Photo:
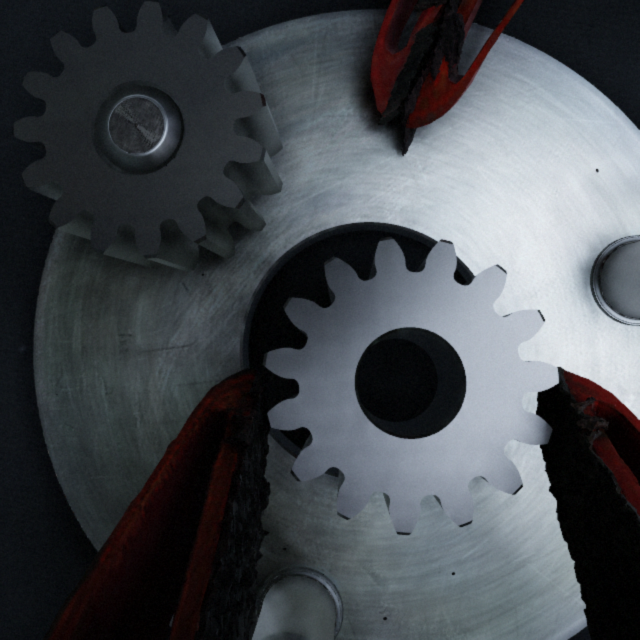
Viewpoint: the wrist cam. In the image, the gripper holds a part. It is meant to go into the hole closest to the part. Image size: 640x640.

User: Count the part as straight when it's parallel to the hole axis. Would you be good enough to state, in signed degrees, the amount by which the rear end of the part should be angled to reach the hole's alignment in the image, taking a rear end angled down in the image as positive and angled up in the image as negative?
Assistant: +4.2°
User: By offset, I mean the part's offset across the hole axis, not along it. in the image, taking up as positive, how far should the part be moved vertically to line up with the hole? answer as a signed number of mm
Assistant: +4.7 mm
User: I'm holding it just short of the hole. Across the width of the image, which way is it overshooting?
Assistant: To the right.
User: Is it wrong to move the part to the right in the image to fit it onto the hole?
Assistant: Yes
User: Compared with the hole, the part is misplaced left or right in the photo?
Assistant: Right
